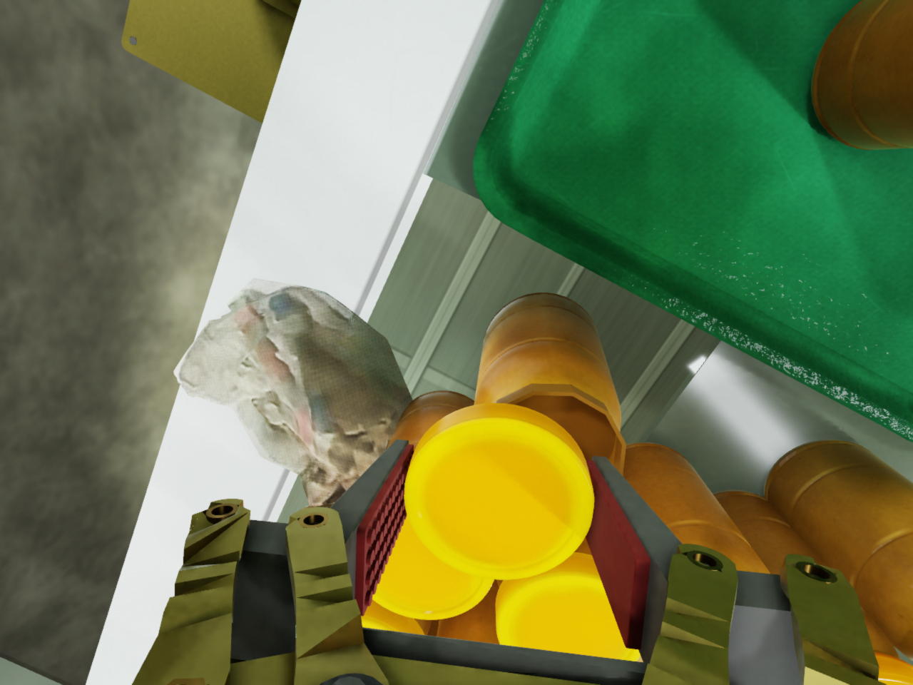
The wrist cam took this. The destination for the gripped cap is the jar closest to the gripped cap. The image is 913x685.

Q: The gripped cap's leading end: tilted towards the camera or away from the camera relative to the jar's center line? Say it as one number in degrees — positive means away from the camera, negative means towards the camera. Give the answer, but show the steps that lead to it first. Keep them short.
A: Leading end at (497,484)
10 mm back along its center line: (496,504)
If it were straight, that would be at (497,504)
The difference has a component of 0.4 px away from the camera
At about 2.79 px/mm, that's 0.4 / 2.79 = 0.1 mm
Its back end leans asin(0.1 / 10) = 1° that way, so its leading end points towards the camera
=> -1

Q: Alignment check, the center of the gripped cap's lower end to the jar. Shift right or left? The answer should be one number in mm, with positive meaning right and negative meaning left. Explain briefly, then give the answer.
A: Leading end at (497,484), jar at (549,458)
Gap along the axis ≈ 12.6 mm
Pushed straight on, it lands at (497,463)
Its miss has a component of 52.1 px left
Scale that way ≈ 2.85 px/mm
Offset = 52.1 / 2.85 = 18.3 mm
=> 18.3

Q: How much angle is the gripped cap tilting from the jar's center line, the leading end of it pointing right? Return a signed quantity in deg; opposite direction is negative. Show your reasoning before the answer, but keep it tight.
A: Leading end at (497,484)
10 mm back along its center line: (496,504)
If it were straight, that would be at (497,504)
The difference has a component of 0.4 px left
At about 3.27 px/mm, that's 0.4 / 3.27 = 0.1 mm
Its back end leans asin(0.1 / 10) = 1° that way, so its leading end points right
=> 1
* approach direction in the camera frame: [0.10, -0.29, 0.95]
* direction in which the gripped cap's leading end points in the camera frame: [0.11, -0.30, 0.95]
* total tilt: 1°
